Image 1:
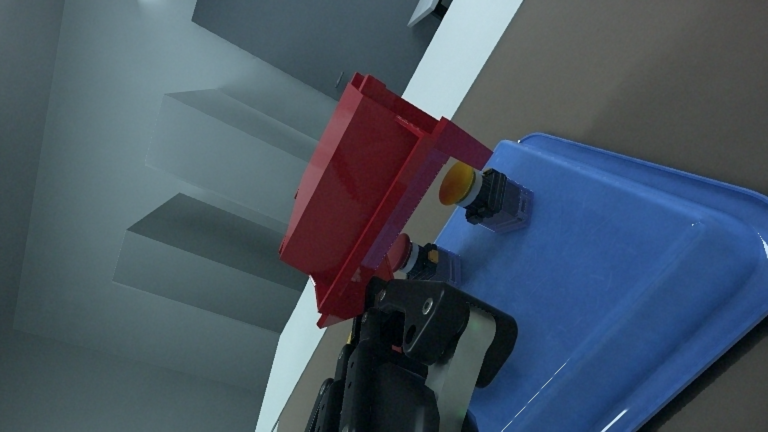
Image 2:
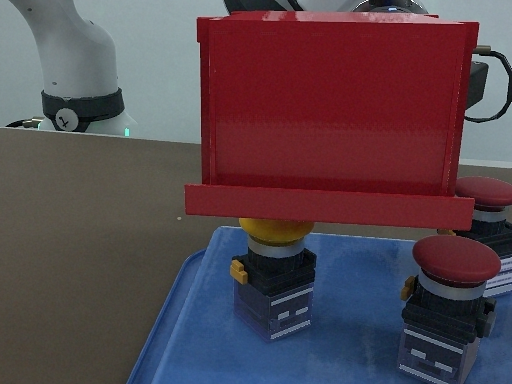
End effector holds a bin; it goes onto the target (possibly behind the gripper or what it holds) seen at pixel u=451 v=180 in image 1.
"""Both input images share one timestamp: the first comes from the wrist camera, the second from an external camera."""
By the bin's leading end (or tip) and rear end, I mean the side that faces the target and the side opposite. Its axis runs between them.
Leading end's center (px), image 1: (410, 193)
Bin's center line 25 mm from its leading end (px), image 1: (383, 179)
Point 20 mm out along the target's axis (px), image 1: (430, 169)
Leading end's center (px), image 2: (325, 170)
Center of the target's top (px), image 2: (277, 213)
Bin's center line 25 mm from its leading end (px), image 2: (327, 122)
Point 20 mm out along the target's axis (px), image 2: (279, 177)
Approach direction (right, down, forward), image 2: [-0.03, 0.93, 0.37]
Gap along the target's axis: 24.5 mm
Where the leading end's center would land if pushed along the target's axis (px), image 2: (321, 214)
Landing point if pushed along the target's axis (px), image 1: (436, 206)

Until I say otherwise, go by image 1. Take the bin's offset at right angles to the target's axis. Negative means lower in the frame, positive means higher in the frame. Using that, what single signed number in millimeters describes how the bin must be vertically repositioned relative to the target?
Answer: +23.1 mm

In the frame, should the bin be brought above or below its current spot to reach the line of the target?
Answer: Above

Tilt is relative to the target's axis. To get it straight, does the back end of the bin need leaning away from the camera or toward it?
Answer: Away from the camera

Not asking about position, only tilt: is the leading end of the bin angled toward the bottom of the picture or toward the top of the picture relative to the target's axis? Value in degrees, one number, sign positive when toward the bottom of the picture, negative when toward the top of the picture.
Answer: +0.9

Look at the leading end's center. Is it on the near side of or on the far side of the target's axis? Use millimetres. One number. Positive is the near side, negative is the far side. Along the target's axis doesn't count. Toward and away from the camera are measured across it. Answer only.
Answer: -1.3

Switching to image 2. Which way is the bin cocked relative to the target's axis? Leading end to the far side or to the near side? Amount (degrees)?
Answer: 2.8° to the near side
